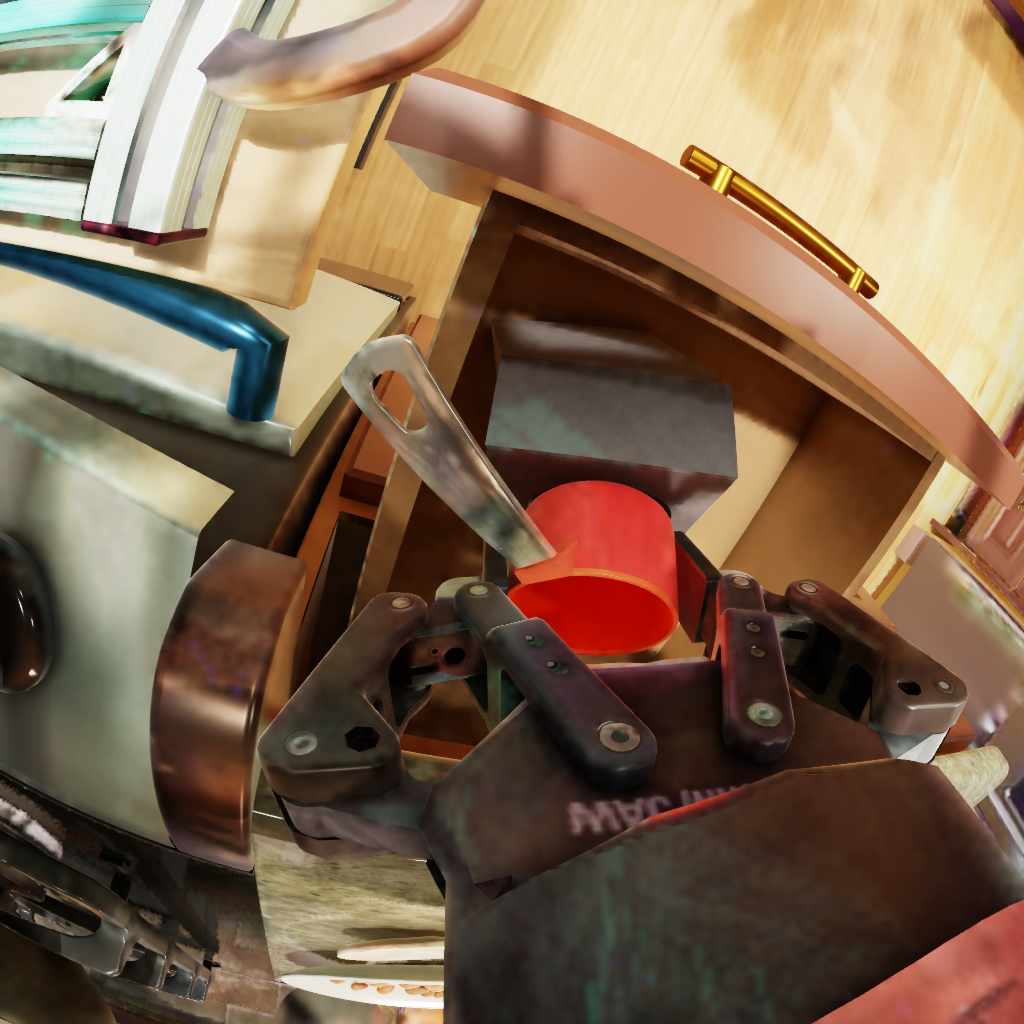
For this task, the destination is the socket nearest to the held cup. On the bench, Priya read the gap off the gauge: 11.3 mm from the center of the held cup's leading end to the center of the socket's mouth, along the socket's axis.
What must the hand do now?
Swing the held cup's back end 18 degrees away from the camera, pivoting on its leading end. Shift the held cup 16.7 mm away from the camera. Then push it straight in.
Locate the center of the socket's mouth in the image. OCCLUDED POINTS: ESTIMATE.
(599, 513)
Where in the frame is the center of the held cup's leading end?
(597, 526)
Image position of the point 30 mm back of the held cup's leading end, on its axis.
(590, 605)
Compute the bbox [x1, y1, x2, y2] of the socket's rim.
[528, 483, 671, 536]
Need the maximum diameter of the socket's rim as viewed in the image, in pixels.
143 px
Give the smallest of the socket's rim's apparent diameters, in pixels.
52 px
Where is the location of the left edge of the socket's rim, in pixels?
(528, 507)
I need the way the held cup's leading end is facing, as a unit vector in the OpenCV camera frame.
[0.17, -0.77, 0.61]
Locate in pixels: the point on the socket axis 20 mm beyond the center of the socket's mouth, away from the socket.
(595, 564)
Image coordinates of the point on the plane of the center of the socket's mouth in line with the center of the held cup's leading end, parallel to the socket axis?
(600, 495)
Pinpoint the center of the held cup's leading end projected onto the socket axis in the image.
(597, 542)
